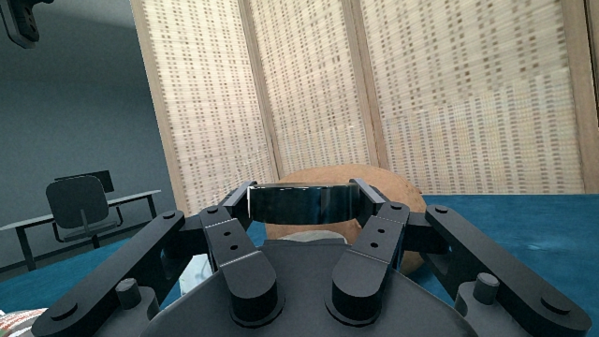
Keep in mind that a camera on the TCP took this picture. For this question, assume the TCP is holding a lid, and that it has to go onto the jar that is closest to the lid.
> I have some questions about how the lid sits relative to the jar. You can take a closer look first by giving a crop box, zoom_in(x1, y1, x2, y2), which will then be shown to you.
zoom_in(190, 70, 440, 320)
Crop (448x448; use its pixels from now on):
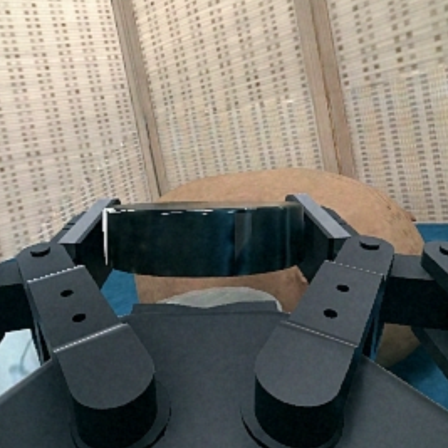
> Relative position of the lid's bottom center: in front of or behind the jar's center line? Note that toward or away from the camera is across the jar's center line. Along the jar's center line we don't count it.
Behind
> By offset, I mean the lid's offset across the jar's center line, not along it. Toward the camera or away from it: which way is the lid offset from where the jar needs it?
Away
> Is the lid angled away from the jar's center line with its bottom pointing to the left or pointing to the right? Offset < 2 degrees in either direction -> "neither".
Left
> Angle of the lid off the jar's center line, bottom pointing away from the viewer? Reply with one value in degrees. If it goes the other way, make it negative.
-5
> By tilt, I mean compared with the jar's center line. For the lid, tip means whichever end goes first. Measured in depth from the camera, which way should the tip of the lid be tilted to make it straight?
Away from the camera
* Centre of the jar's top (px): (192, 321)
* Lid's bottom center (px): (204, 256)
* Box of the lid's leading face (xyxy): [104, 243, 304, 278]
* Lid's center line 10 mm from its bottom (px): (203, 226)
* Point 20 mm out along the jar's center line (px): (179, 261)
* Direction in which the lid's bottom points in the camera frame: [0.02, 1.00, -0.03]
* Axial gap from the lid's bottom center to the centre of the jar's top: 18.5 mm
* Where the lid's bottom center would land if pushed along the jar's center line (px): (215, 309)
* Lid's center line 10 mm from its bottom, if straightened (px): (197, 227)
